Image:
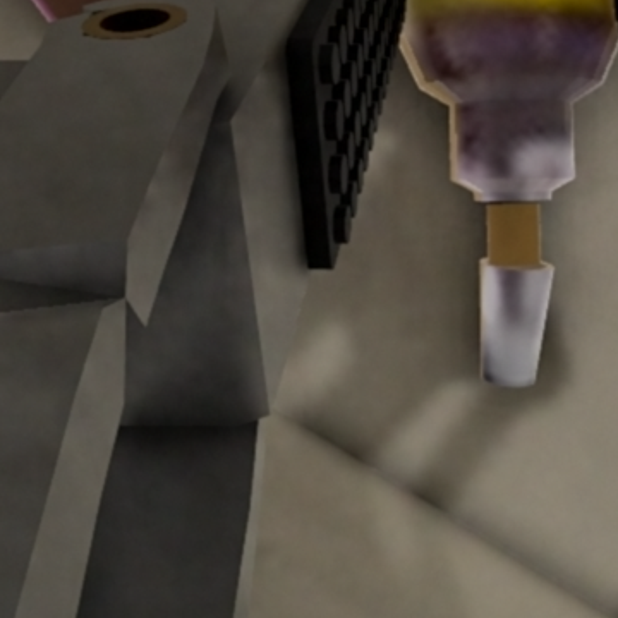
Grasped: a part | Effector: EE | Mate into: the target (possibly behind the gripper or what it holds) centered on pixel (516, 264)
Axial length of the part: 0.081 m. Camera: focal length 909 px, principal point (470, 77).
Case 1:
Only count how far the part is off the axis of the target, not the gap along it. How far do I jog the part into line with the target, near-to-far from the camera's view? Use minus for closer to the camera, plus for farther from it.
+3.4 mm
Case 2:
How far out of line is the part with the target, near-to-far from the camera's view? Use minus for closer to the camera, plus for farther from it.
-3.4 mm
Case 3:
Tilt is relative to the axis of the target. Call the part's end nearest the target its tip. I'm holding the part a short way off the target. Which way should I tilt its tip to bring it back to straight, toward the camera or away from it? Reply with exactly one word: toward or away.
away
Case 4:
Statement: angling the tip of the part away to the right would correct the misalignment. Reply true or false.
false
